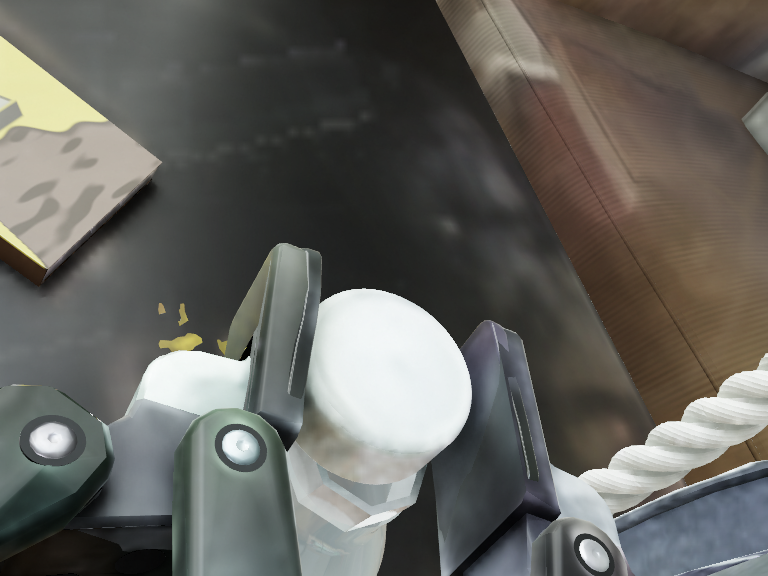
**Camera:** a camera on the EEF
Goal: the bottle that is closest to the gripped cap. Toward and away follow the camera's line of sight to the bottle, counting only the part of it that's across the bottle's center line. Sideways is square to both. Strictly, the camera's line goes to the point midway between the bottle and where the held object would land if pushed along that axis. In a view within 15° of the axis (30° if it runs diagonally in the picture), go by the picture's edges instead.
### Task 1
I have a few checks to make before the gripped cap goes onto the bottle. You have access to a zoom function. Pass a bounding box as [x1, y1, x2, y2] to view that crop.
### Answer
[180, 226, 530, 576]
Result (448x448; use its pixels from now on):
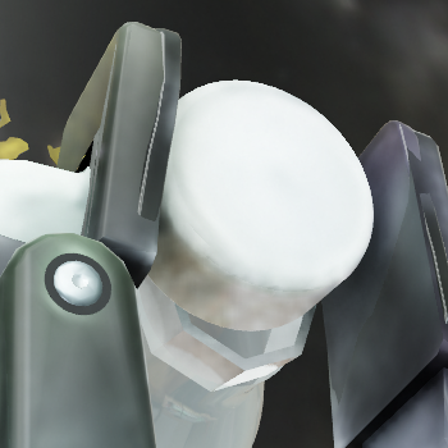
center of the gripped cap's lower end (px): (230, 222)
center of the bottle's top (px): (242, 278)
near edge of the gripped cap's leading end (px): (150, 281)
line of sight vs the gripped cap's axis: 38 deg
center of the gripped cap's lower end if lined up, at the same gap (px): (258, 266)
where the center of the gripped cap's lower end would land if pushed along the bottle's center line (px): (215, 234)
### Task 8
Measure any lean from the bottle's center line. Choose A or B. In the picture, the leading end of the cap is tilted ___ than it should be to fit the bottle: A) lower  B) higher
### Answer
A
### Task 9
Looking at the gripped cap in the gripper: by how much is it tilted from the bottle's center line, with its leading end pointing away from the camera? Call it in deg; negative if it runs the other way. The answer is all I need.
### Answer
+5
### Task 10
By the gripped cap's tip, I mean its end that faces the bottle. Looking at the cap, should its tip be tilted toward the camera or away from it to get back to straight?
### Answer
toward
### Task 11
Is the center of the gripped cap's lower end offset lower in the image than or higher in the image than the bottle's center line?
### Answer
higher
